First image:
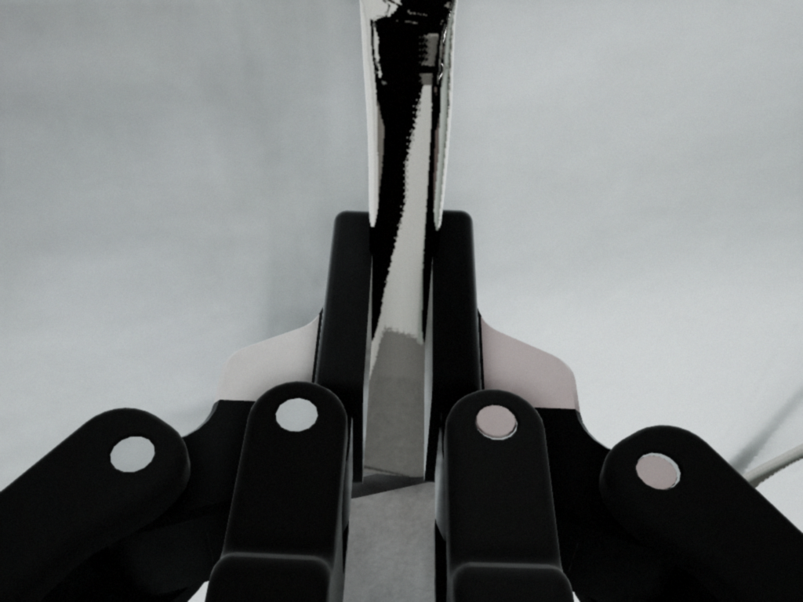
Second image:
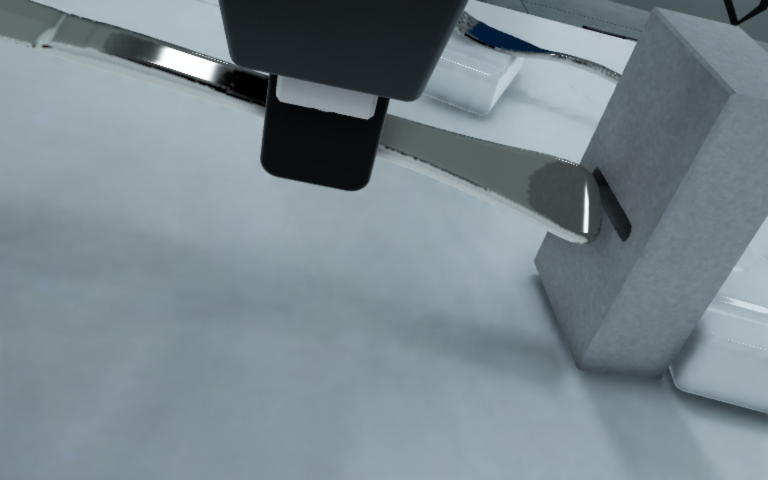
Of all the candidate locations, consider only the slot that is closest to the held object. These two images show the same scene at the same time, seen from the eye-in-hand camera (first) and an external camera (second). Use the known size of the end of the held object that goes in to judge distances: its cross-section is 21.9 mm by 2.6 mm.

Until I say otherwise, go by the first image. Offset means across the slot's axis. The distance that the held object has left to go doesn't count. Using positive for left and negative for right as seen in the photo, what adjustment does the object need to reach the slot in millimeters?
-2.0 mm

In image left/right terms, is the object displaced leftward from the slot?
Yes

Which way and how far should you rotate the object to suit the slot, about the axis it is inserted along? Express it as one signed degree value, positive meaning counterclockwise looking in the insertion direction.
+16.7°

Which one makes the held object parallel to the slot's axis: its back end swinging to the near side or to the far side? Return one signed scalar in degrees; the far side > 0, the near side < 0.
4.7

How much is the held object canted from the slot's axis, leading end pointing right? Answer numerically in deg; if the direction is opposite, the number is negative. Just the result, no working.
-7.5

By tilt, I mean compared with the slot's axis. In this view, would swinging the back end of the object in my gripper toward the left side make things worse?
No

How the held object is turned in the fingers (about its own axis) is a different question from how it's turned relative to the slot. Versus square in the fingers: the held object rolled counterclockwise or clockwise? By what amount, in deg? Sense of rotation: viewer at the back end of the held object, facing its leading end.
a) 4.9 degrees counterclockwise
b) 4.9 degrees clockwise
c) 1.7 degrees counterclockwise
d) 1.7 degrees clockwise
b

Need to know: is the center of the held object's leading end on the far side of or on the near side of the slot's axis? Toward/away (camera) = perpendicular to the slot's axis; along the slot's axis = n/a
far side

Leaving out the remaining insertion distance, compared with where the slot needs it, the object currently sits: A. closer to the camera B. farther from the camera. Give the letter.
B
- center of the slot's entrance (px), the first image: (396, 479)
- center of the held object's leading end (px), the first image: (384, 471)
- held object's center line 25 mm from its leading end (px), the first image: (386, 410)
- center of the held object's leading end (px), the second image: (599, 210)
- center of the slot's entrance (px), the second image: (609, 203)
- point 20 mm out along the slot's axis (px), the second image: (523, 188)
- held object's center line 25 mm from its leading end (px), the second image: (490, 175)
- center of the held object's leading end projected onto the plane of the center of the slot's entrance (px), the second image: (611, 212)
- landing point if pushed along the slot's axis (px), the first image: (386, 477)
